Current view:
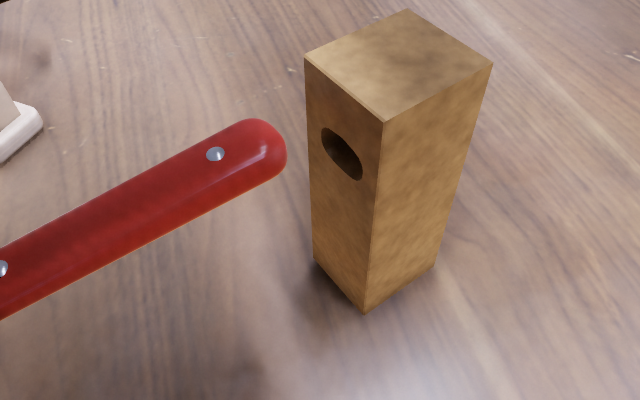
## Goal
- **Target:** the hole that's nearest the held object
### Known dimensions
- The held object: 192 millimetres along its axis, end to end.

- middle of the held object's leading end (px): [279, 136]
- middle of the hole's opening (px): [341, 153]
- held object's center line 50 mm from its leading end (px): [81, 237]
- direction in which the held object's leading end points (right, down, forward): [0.83, -0.47, 0.30]
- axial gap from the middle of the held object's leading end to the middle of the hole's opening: 17 mm
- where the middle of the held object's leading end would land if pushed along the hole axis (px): [334, 109]
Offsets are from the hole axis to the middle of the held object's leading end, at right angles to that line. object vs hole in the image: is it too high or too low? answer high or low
high
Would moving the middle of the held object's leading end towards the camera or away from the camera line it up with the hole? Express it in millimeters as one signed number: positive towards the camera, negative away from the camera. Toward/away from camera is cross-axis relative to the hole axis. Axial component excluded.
-8
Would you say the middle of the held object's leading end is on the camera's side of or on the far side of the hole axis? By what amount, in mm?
camera's side, 8 mm
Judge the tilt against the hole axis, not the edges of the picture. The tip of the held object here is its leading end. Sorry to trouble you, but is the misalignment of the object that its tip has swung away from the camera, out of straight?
No
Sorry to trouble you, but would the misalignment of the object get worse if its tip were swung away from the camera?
No
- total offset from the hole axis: 14 mm
